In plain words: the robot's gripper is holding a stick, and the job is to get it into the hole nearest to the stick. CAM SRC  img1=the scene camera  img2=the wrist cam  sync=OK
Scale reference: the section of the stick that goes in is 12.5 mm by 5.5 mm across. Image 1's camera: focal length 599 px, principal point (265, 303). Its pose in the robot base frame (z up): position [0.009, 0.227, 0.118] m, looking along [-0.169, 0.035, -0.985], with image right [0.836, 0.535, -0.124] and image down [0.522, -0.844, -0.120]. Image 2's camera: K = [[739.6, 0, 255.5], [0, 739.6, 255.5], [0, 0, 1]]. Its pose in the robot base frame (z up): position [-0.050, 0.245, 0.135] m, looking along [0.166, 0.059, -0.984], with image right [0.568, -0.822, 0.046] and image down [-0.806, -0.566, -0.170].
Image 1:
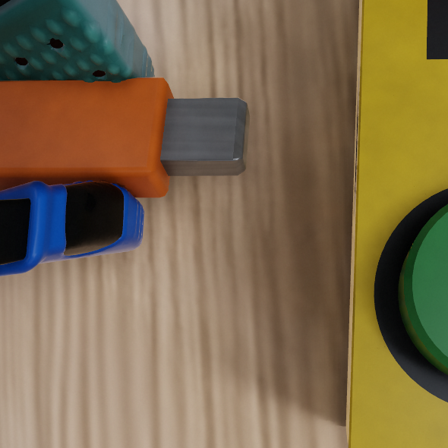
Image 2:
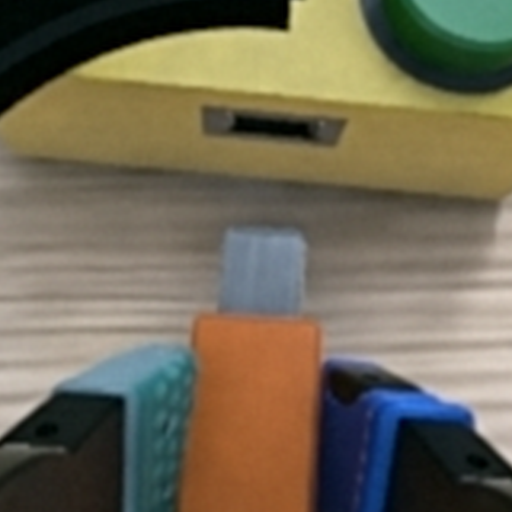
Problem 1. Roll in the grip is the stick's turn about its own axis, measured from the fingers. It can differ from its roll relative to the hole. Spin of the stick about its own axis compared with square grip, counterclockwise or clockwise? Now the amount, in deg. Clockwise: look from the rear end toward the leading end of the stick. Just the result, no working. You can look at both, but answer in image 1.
10° counterclockwise
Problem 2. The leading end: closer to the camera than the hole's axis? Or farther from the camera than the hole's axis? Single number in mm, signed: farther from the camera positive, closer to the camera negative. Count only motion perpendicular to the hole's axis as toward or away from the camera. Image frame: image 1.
-4.3
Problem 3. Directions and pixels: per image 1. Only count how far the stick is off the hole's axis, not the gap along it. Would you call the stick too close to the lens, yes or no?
Yes
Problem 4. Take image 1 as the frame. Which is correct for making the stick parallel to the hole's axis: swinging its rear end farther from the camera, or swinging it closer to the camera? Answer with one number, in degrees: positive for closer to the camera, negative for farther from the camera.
0
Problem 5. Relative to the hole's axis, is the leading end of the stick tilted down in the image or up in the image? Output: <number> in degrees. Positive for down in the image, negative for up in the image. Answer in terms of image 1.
0
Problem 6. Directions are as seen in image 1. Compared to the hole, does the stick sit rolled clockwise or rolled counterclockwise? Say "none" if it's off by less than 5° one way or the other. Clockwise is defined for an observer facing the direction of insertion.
Counterclockwise
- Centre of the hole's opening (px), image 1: (356, 144)
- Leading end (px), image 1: (246, 136)
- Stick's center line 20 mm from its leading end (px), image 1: (135, 137)
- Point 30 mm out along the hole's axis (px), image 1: (191, 145)
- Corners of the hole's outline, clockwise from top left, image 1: (358, 95), (356, 177), (355, 191), (357, 114)
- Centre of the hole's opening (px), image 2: (271, 127)
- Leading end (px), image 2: (266, 231)
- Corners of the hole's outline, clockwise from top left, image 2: (229, 115), (317, 123), (311, 138), (228, 131)
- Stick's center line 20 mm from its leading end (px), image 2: (257, 357)
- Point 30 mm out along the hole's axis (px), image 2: (257, 302)
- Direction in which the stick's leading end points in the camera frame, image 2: [0.07, -0.98, 0.18]
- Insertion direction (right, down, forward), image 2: [0.08, -0.98, 0.17]
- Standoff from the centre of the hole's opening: 19.0 mm
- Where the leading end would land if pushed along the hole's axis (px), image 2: (275, 118)
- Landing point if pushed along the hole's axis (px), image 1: (357, 136)
